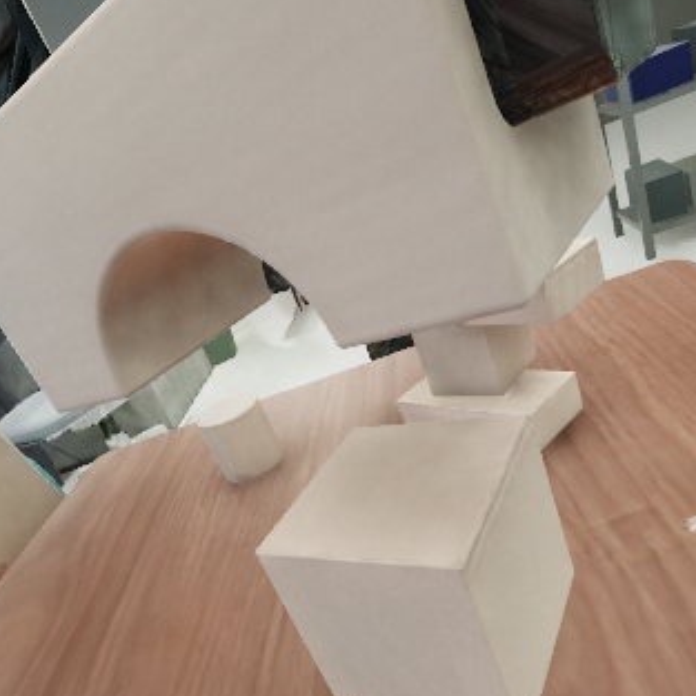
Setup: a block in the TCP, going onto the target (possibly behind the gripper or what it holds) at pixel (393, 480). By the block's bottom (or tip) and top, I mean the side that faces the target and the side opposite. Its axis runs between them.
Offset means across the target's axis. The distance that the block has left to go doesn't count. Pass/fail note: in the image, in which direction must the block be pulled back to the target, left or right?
Right
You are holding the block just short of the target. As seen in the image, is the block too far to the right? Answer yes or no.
No
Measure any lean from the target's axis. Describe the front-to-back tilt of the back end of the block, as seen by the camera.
Leaning away from the camera
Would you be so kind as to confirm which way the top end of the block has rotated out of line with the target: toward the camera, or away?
Away
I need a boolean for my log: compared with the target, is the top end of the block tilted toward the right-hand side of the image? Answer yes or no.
no
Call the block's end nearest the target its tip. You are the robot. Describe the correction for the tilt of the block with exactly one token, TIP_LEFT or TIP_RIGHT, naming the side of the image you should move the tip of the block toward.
TIP_LEFT
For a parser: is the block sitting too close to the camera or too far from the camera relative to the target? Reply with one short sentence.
It is too close to the camera.
